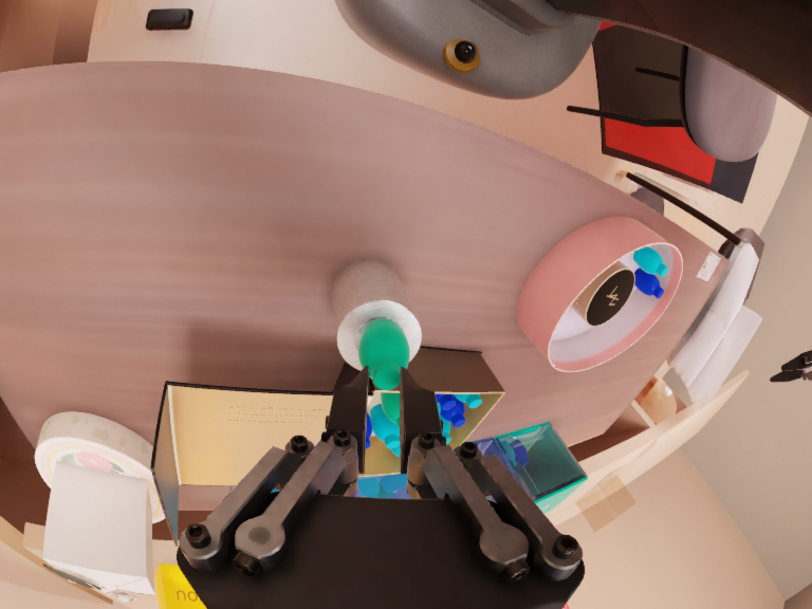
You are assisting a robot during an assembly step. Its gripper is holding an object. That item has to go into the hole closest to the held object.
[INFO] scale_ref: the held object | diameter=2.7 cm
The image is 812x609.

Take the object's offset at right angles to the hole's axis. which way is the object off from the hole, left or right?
right

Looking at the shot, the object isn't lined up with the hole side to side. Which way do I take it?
Left

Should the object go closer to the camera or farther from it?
Farther

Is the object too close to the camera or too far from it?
Too close
